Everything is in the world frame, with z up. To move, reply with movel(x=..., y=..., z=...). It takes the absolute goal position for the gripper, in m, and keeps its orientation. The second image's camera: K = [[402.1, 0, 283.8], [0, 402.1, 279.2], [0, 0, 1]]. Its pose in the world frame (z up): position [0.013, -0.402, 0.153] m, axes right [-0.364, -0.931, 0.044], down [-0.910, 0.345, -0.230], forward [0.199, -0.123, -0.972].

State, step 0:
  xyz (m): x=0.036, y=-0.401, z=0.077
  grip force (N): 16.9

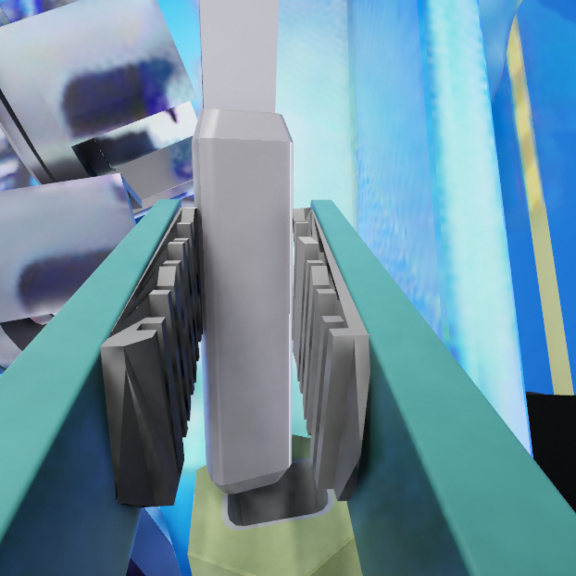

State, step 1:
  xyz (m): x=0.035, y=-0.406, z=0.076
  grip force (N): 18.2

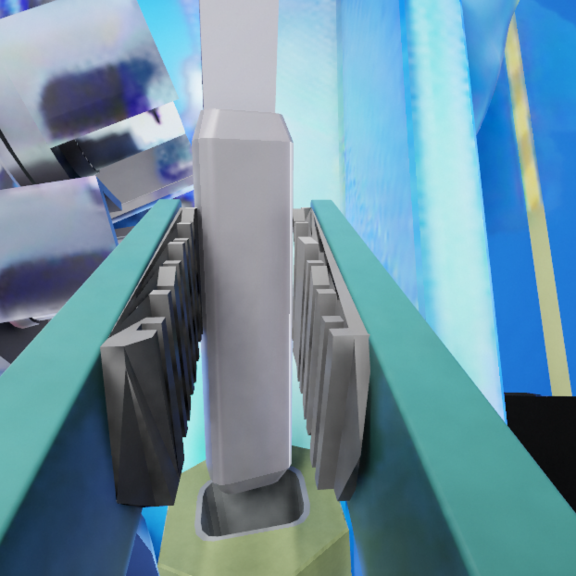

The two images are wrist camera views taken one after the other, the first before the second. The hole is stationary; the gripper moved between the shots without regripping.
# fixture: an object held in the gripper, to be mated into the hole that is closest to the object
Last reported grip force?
18.2 N
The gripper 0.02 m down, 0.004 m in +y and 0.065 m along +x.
movel(x=0.100, y=-0.402, z=0.056)
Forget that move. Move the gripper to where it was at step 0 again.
movel(x=0.036, y=-0.401, z=0.077)
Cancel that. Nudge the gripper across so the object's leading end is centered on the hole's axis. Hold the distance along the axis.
movel(x=0.033, y=-0.406, z=0.079)
